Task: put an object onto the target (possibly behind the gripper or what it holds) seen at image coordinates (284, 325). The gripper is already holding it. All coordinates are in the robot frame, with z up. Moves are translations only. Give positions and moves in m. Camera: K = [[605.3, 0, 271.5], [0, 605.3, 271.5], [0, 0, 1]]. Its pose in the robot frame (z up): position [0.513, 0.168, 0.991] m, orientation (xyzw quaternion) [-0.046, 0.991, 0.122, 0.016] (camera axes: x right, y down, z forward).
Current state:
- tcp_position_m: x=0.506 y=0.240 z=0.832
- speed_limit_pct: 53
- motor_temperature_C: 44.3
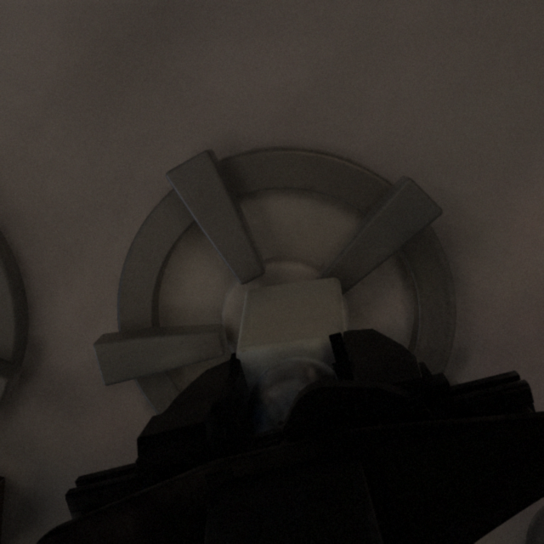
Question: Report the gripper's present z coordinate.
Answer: 0.832 m

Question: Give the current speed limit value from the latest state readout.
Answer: 53%

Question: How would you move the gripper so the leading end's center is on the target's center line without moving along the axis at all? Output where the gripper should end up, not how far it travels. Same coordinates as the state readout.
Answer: x=0.511 y=0.244 z=0.832
